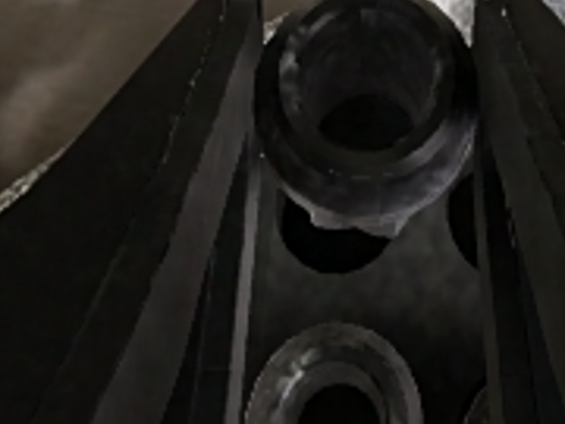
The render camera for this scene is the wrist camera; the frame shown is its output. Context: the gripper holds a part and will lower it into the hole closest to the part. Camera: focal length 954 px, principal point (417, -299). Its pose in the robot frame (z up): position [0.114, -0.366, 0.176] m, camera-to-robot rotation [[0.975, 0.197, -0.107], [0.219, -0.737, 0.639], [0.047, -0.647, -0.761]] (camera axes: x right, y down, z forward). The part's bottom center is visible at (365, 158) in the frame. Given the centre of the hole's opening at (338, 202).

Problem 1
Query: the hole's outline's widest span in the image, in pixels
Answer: 138
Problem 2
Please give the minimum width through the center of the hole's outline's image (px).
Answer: 125
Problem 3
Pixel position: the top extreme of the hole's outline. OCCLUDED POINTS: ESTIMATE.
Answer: (341, 135)
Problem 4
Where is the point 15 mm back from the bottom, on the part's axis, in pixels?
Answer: (366, 118)
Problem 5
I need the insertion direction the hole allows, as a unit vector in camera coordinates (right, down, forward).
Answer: [-0.05, 0.65, 0.76]
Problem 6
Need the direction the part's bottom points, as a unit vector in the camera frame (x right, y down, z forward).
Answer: [-0.05, 0.64, 0.76]
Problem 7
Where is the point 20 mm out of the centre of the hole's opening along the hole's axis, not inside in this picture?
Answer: (335, 164)
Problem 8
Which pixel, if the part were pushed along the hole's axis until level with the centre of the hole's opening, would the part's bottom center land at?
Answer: (363, 234)
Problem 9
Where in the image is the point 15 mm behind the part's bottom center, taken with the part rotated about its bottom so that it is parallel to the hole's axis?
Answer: (366, 117)
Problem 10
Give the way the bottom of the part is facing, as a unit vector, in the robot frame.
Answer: [0.00, 0.01, -1.00]
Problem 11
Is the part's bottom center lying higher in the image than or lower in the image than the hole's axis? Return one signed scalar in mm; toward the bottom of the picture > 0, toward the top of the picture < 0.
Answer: 4
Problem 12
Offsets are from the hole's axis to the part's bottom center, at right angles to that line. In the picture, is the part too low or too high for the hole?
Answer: It's too low in the picture.
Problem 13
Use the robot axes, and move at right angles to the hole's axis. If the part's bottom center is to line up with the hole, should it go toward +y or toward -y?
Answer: +y
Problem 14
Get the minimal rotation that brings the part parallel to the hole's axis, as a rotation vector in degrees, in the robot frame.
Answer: [0, 0, 0]
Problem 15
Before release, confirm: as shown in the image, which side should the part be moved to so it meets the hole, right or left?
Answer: Left
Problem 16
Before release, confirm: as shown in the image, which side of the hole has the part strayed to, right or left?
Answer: Right
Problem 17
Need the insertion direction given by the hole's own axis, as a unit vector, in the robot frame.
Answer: [0.00, 0.00, -1.00]
